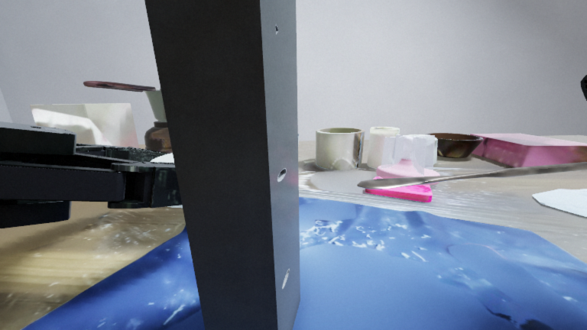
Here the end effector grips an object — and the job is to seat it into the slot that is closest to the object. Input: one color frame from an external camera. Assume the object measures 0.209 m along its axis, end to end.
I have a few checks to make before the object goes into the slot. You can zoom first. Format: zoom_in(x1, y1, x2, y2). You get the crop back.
zoom_in(220, 40, 480, 300)
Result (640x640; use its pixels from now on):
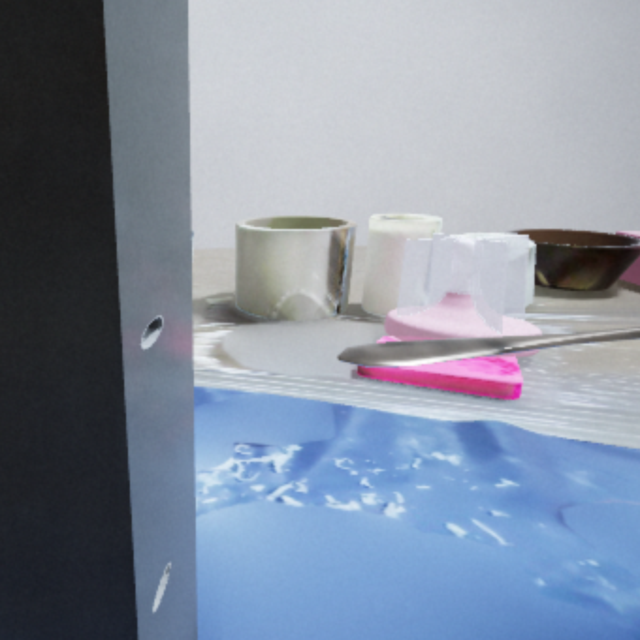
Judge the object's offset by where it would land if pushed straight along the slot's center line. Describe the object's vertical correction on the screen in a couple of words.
Move it up
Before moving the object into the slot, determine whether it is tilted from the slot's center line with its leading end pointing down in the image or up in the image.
Down
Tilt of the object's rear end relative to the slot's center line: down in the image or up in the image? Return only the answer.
Up
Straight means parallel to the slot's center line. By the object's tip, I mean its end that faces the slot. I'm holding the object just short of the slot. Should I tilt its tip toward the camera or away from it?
Away from the camera.
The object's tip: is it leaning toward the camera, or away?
toward
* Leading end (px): (339, 358)
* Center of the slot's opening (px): (152, 331)
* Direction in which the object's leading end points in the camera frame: [-0.98, 0.06, -0.19]
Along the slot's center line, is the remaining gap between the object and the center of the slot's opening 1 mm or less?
No
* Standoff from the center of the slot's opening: 30.2 mm
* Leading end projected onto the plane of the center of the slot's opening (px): (152, 344)
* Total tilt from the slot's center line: 27 degrees
